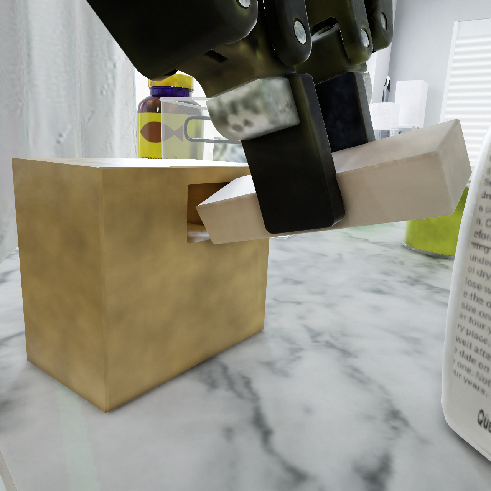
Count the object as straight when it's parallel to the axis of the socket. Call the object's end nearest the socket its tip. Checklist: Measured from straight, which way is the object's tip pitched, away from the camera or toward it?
The tip is pitched 6° away from the camera.
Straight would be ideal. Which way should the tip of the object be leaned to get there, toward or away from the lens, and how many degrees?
Toward the lens, 6°
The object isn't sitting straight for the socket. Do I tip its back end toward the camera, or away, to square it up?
Away
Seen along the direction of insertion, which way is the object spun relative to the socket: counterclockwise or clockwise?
It's spun counterclockwise.
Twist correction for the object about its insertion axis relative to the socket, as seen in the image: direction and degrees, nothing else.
clockwise 21°
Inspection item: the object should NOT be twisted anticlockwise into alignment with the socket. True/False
True
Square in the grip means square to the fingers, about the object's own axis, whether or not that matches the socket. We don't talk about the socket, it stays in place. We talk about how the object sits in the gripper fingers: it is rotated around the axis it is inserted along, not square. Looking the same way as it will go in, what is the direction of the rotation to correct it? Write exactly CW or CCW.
CW
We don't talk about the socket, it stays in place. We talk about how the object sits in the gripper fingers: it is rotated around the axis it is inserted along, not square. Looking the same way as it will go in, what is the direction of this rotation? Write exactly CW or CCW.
CCW
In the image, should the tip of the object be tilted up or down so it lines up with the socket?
up
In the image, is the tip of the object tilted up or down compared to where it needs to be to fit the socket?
down
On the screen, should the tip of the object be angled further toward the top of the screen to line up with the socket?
Yes
